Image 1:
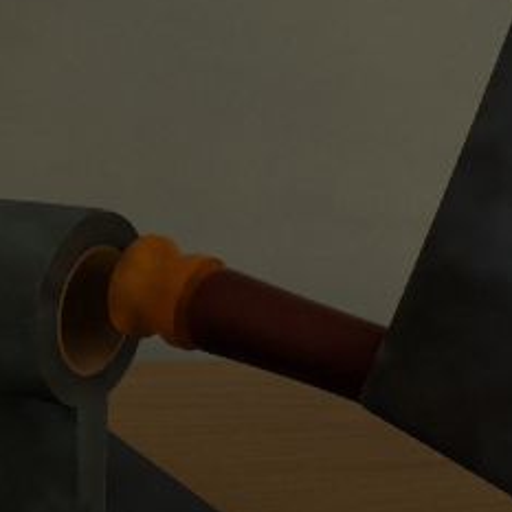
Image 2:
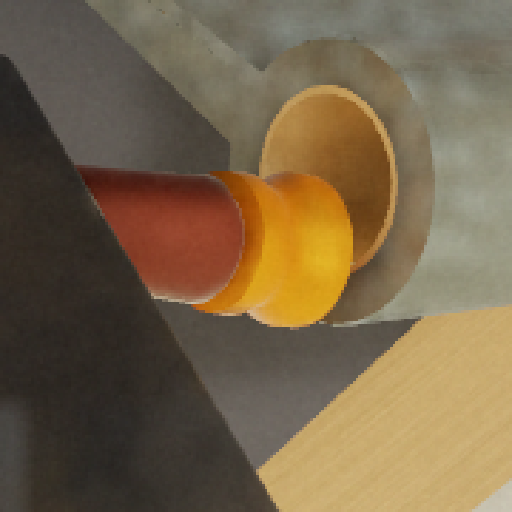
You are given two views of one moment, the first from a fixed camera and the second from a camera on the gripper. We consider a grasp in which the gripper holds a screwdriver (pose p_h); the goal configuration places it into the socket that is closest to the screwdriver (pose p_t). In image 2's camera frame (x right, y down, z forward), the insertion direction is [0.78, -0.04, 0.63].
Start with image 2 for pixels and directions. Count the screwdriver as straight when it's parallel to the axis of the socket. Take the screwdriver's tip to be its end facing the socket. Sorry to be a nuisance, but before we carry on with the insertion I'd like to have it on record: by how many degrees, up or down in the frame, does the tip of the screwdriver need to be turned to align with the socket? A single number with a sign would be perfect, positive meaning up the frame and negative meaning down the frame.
+8°
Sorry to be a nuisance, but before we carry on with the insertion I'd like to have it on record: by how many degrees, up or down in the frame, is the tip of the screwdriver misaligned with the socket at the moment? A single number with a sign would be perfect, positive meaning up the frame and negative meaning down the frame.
-8°
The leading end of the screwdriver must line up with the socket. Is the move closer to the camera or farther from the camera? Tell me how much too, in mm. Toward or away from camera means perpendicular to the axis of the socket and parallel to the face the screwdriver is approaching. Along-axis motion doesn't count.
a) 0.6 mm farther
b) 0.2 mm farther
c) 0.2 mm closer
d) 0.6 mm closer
d
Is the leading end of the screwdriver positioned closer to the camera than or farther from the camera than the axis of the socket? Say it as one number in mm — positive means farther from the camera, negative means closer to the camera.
+0.6
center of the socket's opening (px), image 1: (97, 310)
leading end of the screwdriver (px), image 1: (137, 282)
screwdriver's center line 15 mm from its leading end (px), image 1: (252, 321)
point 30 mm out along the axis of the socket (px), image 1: (362, 364)
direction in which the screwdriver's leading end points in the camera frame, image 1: [-0.83, -0.37, 0.42]
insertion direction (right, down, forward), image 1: [-0.90, -0.24, 0.37]
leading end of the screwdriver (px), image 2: (303, 251)
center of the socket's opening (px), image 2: (325, 181)
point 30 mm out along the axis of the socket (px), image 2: (1, 197)
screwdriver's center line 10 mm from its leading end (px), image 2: (202, 239)
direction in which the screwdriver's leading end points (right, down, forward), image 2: [0.79, 0.11, 0.60]
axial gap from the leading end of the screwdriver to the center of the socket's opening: 2.3 mm
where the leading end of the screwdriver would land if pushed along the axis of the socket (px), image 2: (324, 249)
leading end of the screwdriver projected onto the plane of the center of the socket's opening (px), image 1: (120, 280)
